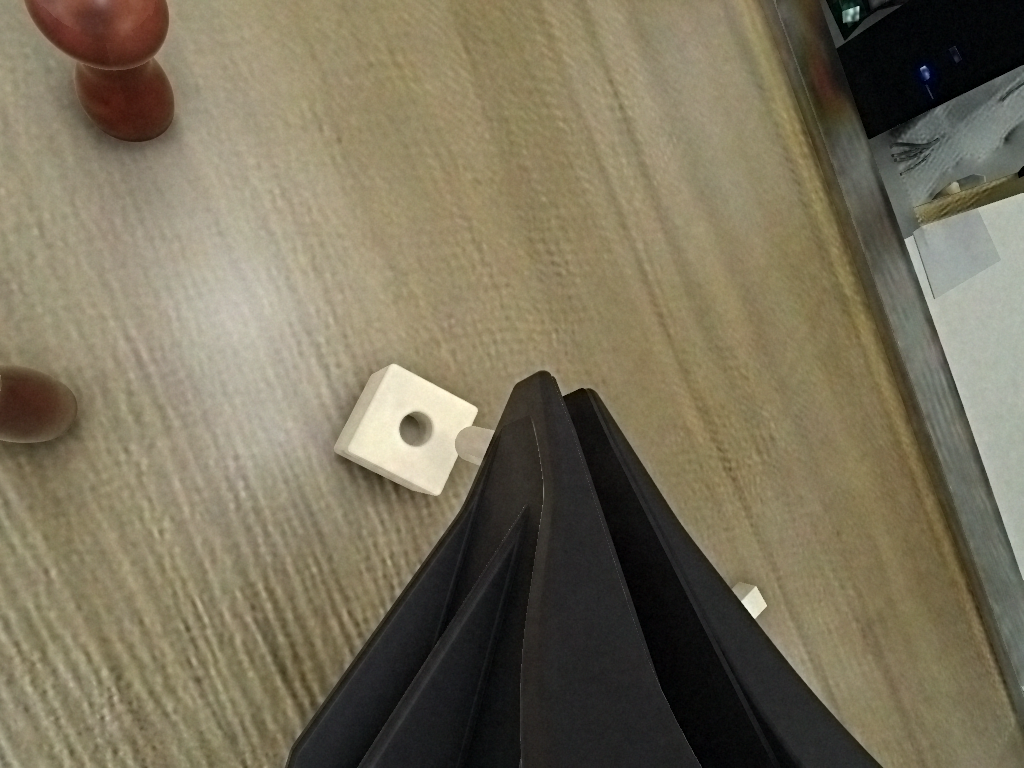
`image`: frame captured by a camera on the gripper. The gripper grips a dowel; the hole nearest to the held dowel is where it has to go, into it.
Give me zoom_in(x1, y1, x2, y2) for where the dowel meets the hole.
zoom_in(390, 370, 520, 500)
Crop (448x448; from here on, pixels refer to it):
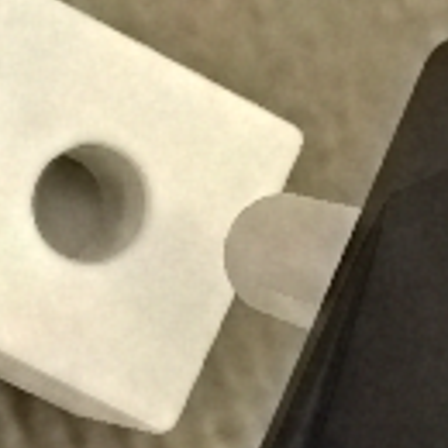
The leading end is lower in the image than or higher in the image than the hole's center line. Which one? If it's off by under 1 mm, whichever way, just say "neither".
Lower
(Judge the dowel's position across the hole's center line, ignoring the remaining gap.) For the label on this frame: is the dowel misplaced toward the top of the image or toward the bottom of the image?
Bottom
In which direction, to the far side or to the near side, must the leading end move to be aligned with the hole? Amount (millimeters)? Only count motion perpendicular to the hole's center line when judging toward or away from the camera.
Near side, 6 mm
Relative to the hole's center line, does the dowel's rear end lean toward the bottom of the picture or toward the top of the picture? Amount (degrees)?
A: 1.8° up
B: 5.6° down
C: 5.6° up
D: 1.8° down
B
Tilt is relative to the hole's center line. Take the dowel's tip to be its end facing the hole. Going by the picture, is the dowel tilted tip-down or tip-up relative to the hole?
tip-up
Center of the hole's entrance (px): [92, 203]
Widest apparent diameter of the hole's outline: 123 px
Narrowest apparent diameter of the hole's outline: 119 px
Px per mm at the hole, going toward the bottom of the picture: 12.0
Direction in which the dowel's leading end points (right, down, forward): [-0.36, -0.01, 0.93]
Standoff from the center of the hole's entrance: 27 mm
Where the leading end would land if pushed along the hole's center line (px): [168, 255]
